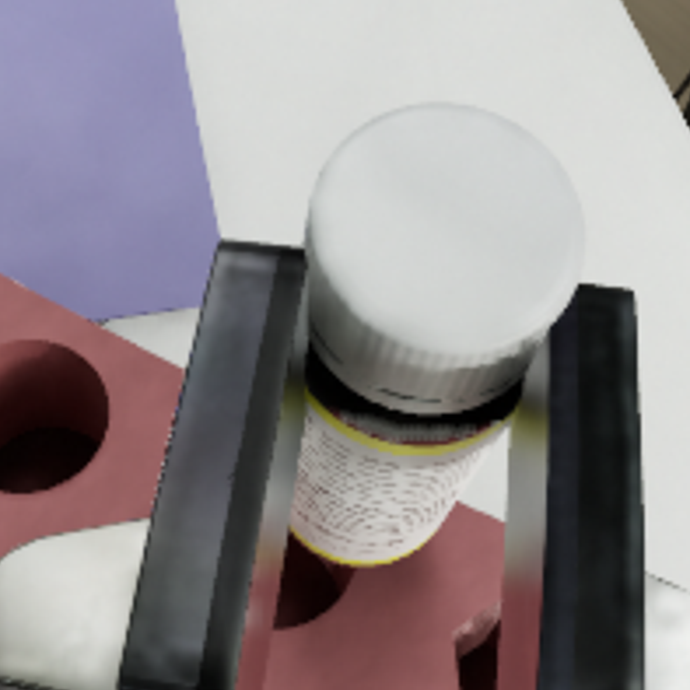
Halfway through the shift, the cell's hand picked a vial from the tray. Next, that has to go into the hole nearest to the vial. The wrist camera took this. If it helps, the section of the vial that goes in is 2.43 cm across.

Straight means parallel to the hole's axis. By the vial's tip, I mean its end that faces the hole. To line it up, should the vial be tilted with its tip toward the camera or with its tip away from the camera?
Tilt it 10° with its tip toward the camera.
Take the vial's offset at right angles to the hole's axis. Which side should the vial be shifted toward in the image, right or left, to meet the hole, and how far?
Left, 10.9 mm
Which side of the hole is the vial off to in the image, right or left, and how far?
Right, 10.9 mm
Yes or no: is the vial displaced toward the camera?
No
